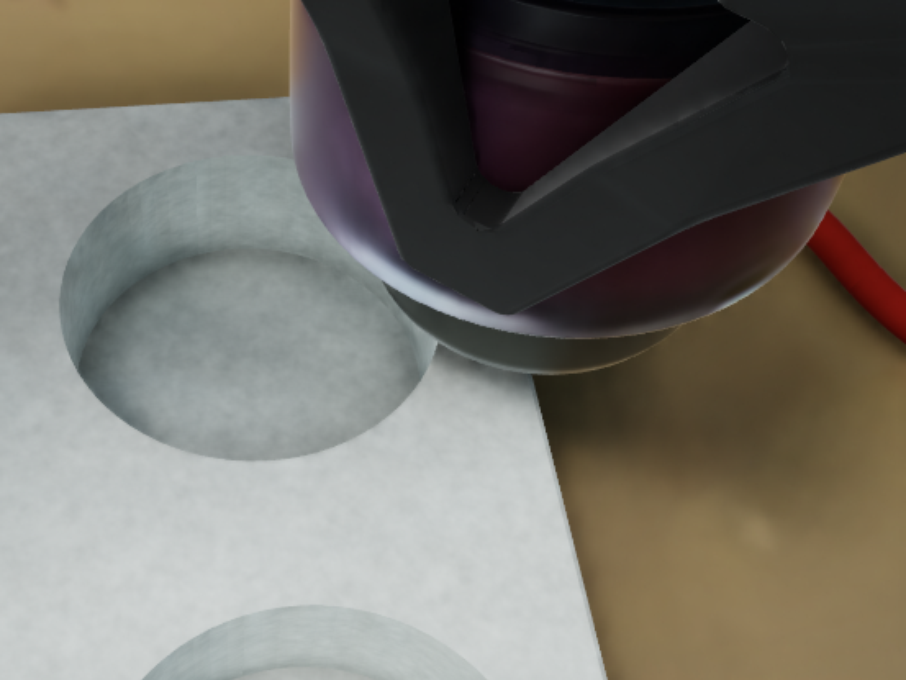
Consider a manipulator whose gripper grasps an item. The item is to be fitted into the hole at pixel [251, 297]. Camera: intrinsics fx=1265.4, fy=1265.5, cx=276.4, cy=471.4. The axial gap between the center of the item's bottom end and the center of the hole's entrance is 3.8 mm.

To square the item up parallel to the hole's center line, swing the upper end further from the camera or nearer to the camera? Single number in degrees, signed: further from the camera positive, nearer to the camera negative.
-2
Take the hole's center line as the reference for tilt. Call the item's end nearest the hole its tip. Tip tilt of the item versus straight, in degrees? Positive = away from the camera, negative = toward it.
-2°
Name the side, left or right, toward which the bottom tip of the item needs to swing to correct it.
left
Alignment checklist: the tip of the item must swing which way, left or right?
left
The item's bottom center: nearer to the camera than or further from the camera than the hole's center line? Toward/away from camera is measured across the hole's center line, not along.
further
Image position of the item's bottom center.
[536, 252]
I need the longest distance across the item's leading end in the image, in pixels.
323 px
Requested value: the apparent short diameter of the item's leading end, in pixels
238 px
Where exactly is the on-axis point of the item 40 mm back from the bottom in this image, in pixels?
[585, 27]
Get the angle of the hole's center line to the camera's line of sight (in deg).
36 degrees
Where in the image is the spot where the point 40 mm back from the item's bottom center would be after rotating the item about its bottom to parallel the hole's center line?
[608, 38]
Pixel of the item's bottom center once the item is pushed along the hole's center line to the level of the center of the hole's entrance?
[530, 268]
